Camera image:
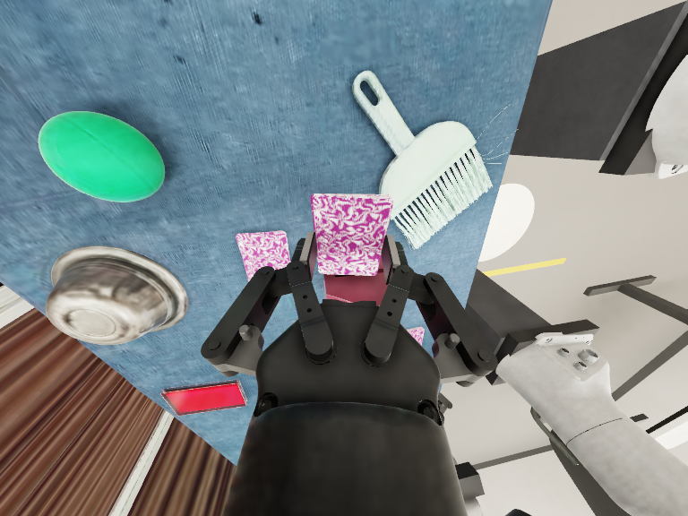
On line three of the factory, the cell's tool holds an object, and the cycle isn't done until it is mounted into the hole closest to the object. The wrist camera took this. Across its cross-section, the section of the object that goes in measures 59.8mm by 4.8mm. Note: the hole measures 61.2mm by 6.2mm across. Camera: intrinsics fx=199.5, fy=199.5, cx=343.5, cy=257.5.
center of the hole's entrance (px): (362, 272)
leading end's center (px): (347, 273)
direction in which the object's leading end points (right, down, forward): [-0.02, 0.68, 0.74]
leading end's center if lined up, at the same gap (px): (362, 266)
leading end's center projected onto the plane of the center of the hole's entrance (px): (347, 280)
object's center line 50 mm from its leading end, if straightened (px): (350, 233)
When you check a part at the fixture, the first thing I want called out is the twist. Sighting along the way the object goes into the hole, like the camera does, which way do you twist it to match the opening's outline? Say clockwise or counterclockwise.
counterclockwise
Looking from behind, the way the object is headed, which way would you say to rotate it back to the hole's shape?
Counterclockwise.
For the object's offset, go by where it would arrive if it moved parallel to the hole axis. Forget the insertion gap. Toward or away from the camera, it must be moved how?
Away from the camera
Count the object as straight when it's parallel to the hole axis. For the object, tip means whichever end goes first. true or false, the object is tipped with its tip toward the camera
false
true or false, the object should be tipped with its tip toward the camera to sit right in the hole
true
